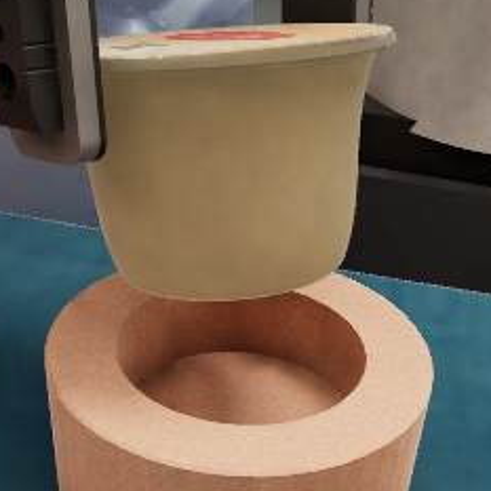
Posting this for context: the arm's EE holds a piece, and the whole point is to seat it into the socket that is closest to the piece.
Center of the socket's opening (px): x=241, y=346
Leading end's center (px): x=232, y=268
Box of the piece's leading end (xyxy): [122, 240, 342, 303]
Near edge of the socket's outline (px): x=238, y=425
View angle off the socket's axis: 56°
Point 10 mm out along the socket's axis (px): x=244, y=312
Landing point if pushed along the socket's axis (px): x=229, y=335

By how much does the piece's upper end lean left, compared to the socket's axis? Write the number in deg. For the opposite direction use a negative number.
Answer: +7

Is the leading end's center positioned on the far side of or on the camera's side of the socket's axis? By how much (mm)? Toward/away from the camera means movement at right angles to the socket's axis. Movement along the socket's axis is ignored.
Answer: Far side, 5 mm

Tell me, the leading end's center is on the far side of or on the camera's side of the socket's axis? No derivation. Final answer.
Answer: Far side

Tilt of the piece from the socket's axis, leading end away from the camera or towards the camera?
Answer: Towards
